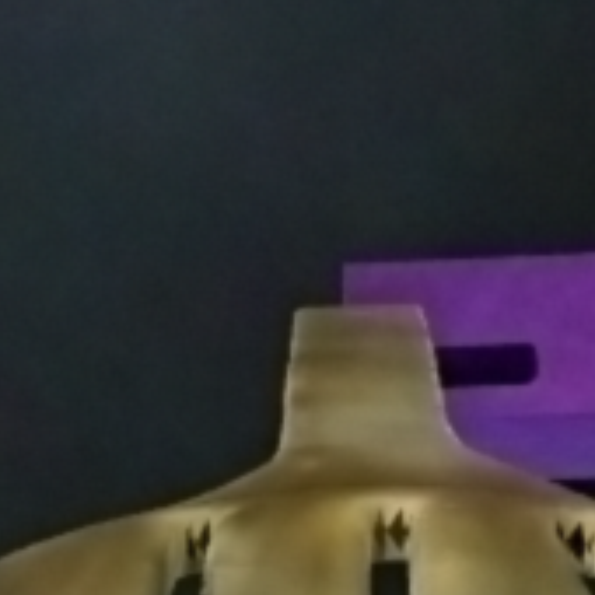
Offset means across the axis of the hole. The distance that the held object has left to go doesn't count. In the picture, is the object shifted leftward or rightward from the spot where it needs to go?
It's shifted leftward.
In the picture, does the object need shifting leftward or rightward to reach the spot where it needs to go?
It needs shifting rightward.
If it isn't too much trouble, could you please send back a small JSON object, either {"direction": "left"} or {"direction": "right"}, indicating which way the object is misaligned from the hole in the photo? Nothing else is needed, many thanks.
{"direction": "left"}
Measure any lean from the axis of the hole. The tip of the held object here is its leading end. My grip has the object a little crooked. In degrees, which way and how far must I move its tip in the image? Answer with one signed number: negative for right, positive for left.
-3°
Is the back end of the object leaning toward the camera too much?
Yes
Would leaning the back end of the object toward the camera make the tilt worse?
Yes
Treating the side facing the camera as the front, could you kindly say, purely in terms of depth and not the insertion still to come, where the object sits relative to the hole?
Behind it
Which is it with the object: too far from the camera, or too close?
Too far from the camera, 5.4 mm.
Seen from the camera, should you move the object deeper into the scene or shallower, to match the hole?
Shallower
